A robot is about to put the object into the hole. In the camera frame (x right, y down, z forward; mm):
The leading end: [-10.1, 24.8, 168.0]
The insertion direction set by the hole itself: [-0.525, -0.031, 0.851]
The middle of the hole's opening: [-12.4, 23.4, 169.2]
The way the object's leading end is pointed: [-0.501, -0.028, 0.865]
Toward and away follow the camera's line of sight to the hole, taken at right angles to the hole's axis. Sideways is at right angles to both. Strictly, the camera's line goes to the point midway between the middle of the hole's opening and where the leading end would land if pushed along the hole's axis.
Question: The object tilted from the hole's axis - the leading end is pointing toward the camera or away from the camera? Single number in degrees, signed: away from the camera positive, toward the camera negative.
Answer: 2

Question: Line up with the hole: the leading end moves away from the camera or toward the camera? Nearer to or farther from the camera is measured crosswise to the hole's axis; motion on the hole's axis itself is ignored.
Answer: Toward

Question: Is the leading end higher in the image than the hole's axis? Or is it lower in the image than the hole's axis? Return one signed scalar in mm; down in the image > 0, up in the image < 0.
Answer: 1
